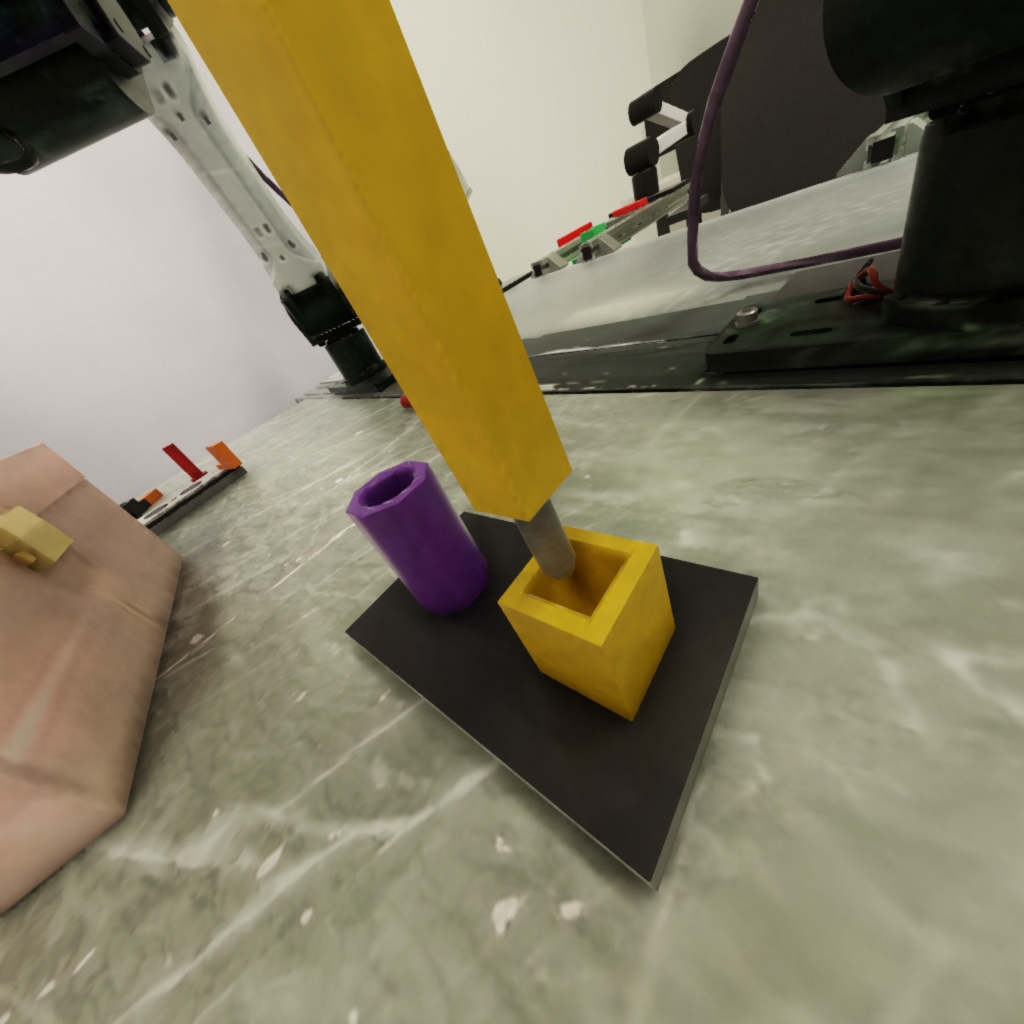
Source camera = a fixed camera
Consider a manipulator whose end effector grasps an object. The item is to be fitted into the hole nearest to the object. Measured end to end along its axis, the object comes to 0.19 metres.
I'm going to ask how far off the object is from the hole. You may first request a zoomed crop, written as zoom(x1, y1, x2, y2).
zoom(500, 470, 720, 690)
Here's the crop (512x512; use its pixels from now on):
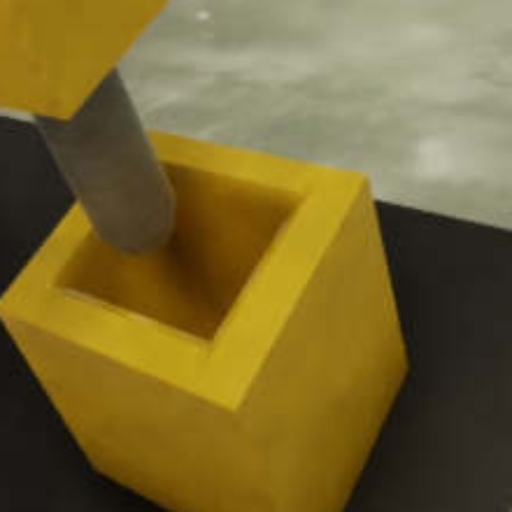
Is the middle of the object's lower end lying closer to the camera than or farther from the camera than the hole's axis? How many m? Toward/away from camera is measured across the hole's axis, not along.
Farther, 0.0012 m
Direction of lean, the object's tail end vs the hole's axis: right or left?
Left
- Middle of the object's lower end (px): [144, 233]
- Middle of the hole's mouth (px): [175, 241]
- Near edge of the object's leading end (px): [154, 258]
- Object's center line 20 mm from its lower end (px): [63, 69]
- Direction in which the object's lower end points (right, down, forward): [0.40, 0.74, 0.54]
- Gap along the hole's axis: 0.0012 m
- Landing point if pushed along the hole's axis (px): [148, 242]
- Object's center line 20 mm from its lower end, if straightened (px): [72, 68]
